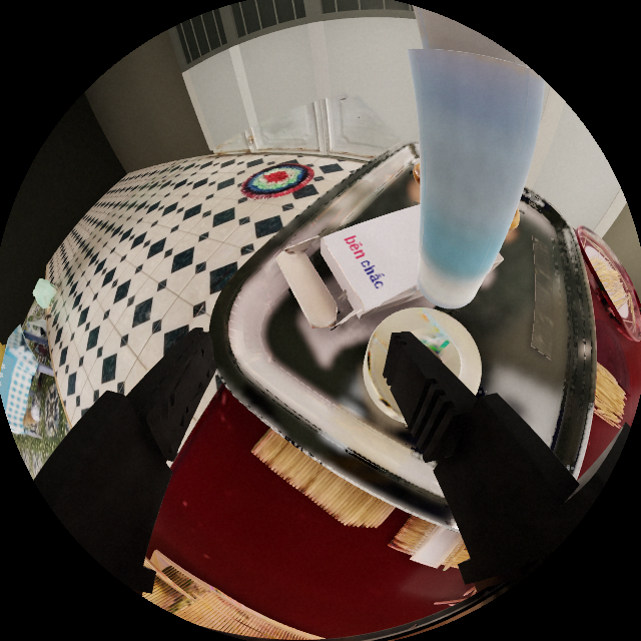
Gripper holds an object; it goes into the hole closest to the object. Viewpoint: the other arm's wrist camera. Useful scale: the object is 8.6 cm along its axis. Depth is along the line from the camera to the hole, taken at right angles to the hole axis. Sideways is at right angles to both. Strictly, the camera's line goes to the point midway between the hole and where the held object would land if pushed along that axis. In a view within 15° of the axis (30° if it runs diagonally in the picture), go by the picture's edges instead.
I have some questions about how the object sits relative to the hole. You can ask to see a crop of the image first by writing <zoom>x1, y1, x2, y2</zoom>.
<zoom>261, 30, 641, 410</zoom>
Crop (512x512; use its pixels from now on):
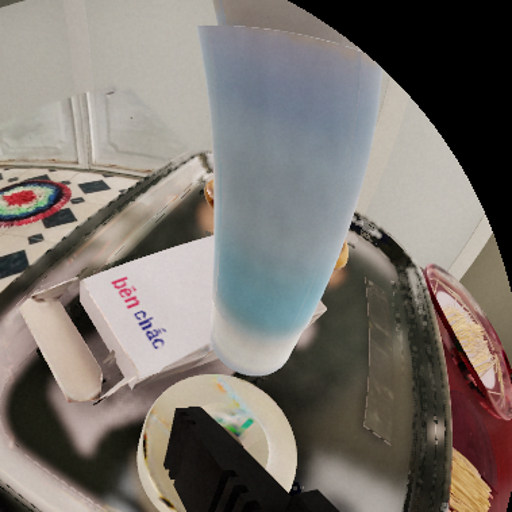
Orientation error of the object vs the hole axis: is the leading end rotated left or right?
right
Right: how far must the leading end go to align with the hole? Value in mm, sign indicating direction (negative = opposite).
12.4
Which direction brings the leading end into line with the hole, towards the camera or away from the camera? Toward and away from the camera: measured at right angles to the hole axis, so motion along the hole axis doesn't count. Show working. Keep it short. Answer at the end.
Leading end at (251, 336), hole at (226, 446)
Gap along the axis ≈ 25.2 mm
Pushed straight in, it lands at (221, 386)
Its miss has a component of 42.3 px away from the camera
Scale that way ≈ 2.92 px/mm
Offset = 42.3 / 2.92 = 14.5 mm
So: towards
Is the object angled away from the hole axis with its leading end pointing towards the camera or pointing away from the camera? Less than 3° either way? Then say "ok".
away
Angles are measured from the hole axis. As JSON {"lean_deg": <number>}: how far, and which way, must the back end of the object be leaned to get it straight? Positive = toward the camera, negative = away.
{"lean_deg": -11}
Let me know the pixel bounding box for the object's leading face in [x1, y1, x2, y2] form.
[209, 302, 291, 376]
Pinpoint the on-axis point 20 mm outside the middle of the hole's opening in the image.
(255, 419)
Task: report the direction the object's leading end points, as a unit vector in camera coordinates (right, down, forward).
[0.30, 0.40, 0.87]
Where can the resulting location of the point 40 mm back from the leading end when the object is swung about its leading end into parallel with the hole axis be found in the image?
(321, 187)
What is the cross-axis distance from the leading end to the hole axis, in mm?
19.1 mm
